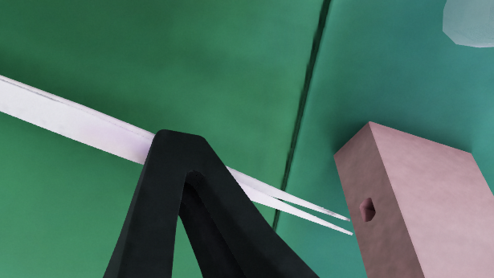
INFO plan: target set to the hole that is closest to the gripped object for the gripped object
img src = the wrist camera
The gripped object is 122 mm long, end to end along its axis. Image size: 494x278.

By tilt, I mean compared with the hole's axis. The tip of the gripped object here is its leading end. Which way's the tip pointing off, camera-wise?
Toward the camera.
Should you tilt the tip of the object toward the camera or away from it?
away
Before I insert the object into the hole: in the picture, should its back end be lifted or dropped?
Dropped
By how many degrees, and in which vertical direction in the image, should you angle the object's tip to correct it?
7° up
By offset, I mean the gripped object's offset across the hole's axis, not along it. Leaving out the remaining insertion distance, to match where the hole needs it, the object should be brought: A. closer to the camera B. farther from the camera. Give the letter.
B
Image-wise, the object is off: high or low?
Low
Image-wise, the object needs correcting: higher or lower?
Higher
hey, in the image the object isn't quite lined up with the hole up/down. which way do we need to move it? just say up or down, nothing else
up
